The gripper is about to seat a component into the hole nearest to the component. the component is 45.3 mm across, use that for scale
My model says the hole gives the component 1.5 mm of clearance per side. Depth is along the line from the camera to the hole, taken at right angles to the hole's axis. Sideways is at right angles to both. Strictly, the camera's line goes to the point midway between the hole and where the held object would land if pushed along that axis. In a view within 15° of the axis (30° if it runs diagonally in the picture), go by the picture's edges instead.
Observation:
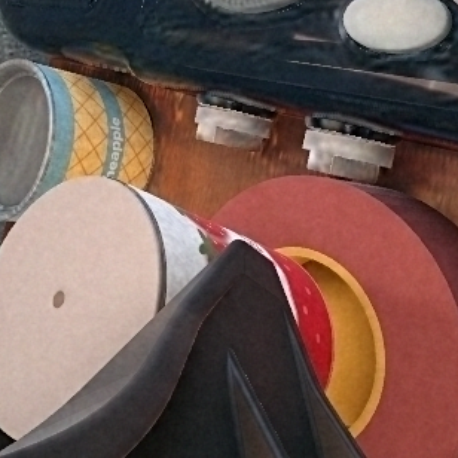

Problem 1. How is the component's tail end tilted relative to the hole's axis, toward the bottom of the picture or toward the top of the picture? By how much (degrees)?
12 degrees up
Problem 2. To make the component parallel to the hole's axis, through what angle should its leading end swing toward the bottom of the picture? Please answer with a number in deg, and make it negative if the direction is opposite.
-12
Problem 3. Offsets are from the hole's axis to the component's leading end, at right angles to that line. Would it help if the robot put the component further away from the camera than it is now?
Yes
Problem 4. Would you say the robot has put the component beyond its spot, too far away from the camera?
No
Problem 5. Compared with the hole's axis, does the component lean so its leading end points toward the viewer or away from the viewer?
Away
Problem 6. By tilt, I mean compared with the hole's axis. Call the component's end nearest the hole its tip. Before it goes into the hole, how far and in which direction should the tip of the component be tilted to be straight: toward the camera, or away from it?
7° toward the camera
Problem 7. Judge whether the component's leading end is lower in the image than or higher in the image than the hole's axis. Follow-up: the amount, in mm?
2.1 mm higher
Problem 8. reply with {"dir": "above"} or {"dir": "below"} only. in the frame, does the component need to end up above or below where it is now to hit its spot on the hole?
{"dir": "below"}
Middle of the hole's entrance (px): (294, 345)
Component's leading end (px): (249, 344)
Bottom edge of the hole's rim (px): (314, 442)
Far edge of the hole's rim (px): (228, 357)
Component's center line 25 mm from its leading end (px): (186, 329)
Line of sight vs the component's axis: 33 degrees
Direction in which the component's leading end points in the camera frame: [0.58, 0.40, 0.71]
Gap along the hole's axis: 28.7 mm
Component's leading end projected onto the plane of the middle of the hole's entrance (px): (313, 333)
